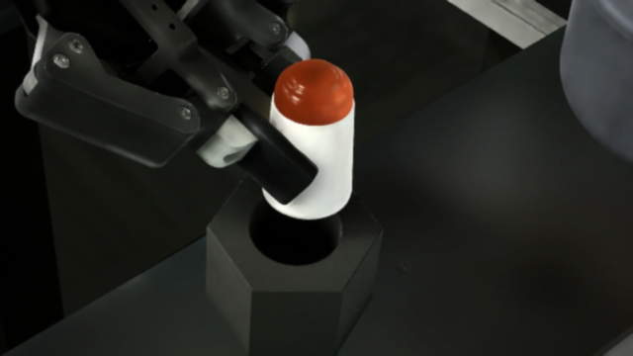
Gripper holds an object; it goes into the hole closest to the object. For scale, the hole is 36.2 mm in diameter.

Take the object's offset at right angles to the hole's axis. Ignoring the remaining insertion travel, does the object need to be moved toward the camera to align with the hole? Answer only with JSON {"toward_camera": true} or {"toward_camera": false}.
{"toward_camera": true}

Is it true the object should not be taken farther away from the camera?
Yes

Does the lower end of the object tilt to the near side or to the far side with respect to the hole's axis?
near side

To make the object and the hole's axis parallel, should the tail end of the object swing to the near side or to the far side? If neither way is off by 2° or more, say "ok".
near side
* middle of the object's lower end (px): (306,192)
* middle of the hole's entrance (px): (295,227)
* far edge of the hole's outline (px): (298,190)
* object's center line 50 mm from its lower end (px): (314,91)
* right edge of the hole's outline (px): (342,231)
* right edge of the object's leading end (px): (349,195)
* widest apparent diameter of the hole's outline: 93 px
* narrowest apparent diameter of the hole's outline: 74 px
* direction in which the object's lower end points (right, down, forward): [-0.06, 0.73, 0.68]
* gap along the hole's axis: 11 mm
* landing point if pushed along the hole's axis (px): (304,209)
